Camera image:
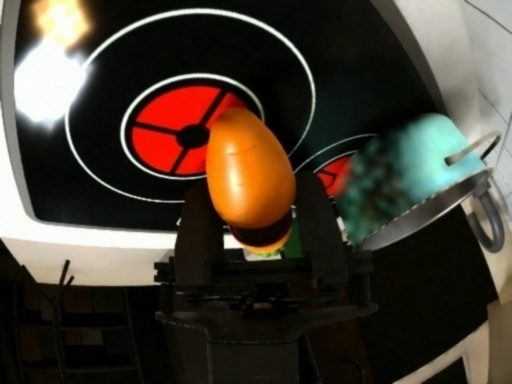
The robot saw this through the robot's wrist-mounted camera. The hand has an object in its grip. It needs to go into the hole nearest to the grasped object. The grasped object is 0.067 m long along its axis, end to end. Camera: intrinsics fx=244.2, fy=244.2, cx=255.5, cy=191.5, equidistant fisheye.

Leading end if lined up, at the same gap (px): (256, 209)
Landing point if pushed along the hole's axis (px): (263, 218)
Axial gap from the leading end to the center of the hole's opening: 9.9 mm

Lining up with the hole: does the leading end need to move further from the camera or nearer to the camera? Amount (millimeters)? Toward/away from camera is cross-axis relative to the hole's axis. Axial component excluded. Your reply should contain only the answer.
Further, 2.3 mm

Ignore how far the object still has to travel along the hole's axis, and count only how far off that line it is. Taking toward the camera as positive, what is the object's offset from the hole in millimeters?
2.3 mm

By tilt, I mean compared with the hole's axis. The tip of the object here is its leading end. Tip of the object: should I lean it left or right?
Right.

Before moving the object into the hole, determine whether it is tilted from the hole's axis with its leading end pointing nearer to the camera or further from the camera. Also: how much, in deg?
Nearer, 3°
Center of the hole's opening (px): (259, 216)
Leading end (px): (260, 211)
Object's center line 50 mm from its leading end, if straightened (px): (240, 155)
